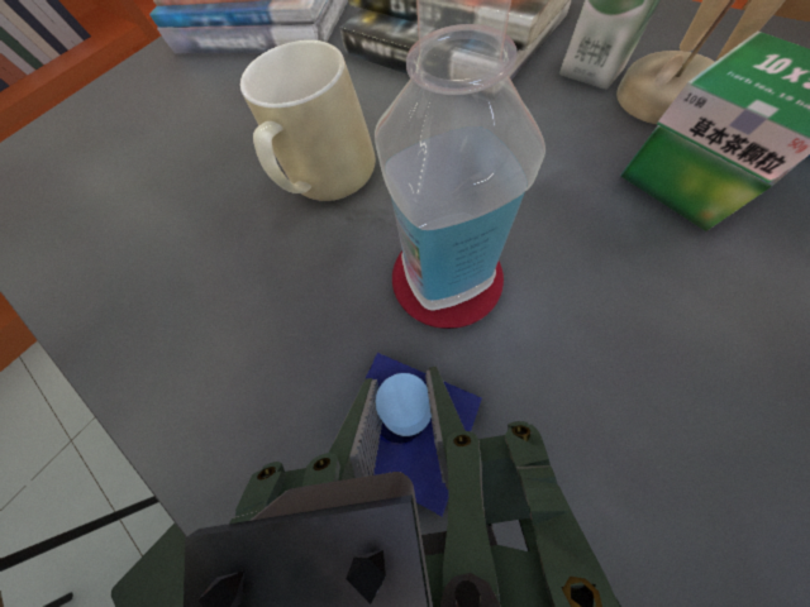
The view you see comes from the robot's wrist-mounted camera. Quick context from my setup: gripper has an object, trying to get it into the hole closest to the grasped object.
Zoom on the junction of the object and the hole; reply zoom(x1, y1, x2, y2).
zoom(330, 330, 460, 460)
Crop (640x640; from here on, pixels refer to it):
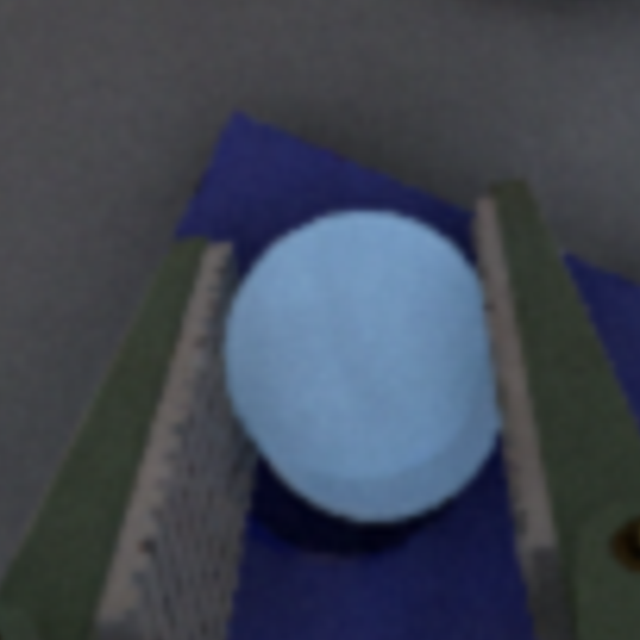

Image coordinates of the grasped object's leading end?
(379, 383)

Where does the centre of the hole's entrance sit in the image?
(334, 404)

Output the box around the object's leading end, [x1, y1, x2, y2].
[254, 259, 507, 521]

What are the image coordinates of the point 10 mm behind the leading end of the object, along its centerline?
(367, 360)

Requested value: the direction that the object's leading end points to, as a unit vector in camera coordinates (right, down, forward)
[0.15, 0.58, 0.80]

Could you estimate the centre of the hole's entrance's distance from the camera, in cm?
18.9 cm

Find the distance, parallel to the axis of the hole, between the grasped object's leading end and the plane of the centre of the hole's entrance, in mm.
Unclear when looking along the axis: probably 0 to 12 mm. A side view would settle it.

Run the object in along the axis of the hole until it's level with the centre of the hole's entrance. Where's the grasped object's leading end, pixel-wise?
(384, 384)

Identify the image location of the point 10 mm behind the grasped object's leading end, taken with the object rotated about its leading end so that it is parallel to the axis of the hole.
(370, 381)

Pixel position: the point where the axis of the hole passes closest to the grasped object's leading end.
(327, 404)

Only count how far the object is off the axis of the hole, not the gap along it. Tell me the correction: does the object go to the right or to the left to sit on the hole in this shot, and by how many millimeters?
To the left, 6.4 millimeters

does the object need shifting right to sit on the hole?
no

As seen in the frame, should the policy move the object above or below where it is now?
Below

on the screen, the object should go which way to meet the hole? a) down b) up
a

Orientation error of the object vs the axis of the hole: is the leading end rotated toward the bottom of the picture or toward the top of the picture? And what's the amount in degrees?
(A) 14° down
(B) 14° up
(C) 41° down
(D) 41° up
A

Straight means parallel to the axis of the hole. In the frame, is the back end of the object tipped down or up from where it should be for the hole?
up
